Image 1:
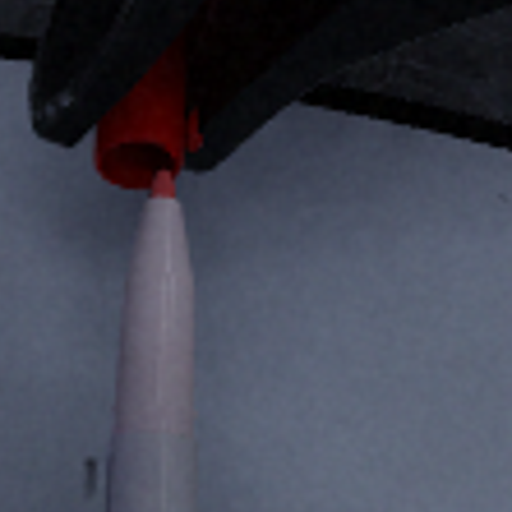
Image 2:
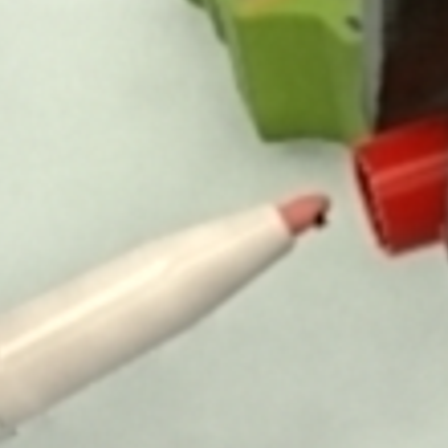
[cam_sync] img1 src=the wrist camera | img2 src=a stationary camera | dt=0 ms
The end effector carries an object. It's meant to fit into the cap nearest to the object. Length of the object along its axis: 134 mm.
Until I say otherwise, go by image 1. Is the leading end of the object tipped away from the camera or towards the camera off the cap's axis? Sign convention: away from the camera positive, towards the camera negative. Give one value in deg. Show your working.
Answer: If it were straight, the object would be seen about 51° from end-on
It's seen about 66° from end-on
Its back end leans 66 - 51 = 15° away from the camera, so its leading end points towards the camera
=> -15

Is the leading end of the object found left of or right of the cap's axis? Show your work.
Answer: Leading end at (163, 170), cap at (138, 164)
Gap along the axis ≈ 3.8 mm
Pushed straight in, it lands at (164, 146)
Its miss has a component of 25.9 px right
Scale that way ≈ 8.55 px/mm
Offset = 25.9 / 8.55 = 3.0 mm
=> Right

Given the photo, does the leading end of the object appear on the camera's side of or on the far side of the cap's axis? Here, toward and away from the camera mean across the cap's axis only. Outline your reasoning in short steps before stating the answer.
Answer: Image 1: leading end at (163, 170), cap at (138, 164)
Image 2: leading end at (330, 200), cap at (369, 202)
Let g be the gap along the axis, d the offset away from image 1's camera, and s the offset to the right in image 1
s ≈ 3.0 mm
In image 1 it looks 0.6 mm out along the axis: 0.78 g + 0.63 d - 0.01 s = 0.6
In image 2 it looks -1.1 mm across the axis (down is positive): 0.79 d + 0.61 s = -1.1
Solving: g = 3.8 mm, d = -3.7 mm
=> Camera's side
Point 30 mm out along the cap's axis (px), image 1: (128, 377)
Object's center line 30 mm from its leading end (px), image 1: (154, 417)
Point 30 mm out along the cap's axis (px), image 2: (36, 304)
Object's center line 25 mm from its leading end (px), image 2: (70, 340)
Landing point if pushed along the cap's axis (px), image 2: (373, 187)

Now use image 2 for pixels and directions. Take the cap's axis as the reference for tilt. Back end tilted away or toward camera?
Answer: away

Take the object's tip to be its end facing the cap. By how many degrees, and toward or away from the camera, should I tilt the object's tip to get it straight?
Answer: 9 degrees, away from the camera.
